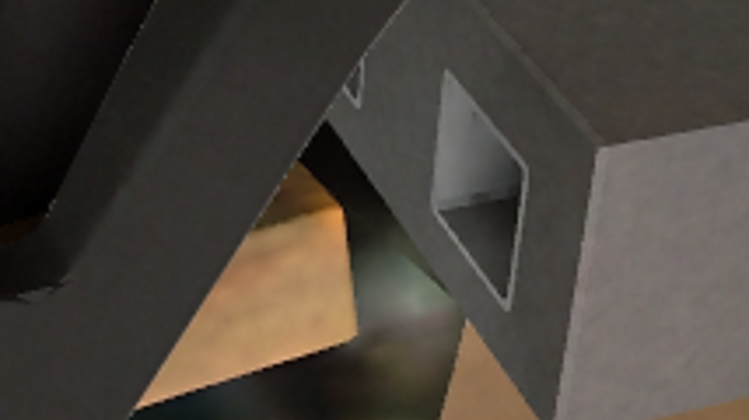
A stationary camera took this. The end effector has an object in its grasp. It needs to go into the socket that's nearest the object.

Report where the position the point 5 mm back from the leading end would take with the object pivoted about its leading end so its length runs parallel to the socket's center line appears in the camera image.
(251, 252)
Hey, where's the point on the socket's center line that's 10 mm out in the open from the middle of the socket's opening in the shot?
(339, 215)
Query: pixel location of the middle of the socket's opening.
(476, 189)
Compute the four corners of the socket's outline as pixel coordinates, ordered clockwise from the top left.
(447, 77), (524, 170), (506, 305), (434, 207)
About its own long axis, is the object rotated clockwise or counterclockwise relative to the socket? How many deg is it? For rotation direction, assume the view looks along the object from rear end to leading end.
counterclockwise, 10°
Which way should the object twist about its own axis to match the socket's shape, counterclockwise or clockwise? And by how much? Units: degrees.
clockwise, 10°
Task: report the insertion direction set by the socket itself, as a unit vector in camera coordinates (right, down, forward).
[0.93, -0.17, 0.33]
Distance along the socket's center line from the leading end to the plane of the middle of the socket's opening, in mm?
11 mm
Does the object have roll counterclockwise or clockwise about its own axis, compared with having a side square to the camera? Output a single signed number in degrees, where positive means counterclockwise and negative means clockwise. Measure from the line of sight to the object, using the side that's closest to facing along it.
-30
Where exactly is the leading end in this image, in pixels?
(322, 238)
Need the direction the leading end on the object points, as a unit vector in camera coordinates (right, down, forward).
[0.92, -0.27, 0.28]
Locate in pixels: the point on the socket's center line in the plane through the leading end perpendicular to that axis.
(322, 218)
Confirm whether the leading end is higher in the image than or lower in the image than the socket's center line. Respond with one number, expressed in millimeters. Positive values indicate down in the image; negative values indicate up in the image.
1
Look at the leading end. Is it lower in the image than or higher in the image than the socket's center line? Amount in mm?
lower, 1 mm
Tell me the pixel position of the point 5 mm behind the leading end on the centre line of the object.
(251, 260)
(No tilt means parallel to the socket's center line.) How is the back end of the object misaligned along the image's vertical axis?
Tilted down
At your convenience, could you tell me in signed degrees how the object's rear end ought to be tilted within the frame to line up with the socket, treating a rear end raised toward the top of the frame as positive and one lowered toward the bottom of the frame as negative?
+6°
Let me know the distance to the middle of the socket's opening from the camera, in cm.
12.8 cm
